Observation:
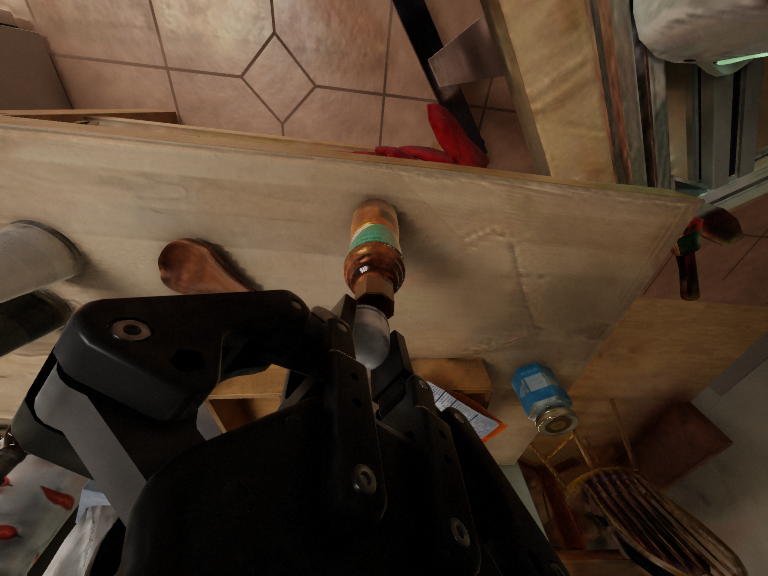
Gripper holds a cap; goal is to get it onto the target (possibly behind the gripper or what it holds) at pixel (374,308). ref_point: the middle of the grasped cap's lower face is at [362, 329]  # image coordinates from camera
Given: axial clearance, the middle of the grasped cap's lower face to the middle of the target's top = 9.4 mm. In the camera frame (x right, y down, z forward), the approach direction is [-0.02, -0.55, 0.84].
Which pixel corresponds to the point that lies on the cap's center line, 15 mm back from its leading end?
[362, 343]

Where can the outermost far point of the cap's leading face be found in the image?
[362, 352]

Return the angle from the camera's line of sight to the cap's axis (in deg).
28

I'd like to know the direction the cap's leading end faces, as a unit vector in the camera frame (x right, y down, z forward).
[-0.05, -0.33, 0.94]

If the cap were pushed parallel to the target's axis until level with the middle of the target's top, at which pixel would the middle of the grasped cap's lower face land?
[363, 318]

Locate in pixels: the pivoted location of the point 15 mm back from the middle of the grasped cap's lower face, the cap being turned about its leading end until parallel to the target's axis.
[361, 348]

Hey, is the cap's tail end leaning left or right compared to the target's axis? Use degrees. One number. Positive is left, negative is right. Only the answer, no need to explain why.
-1

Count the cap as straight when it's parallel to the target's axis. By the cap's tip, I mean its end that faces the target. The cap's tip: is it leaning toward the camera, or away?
away

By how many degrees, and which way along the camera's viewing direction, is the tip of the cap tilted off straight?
14° away from the camera

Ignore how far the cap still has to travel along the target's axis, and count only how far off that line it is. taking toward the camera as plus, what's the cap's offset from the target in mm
-7.2 mm

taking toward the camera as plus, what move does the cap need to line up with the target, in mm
+7.2 mm
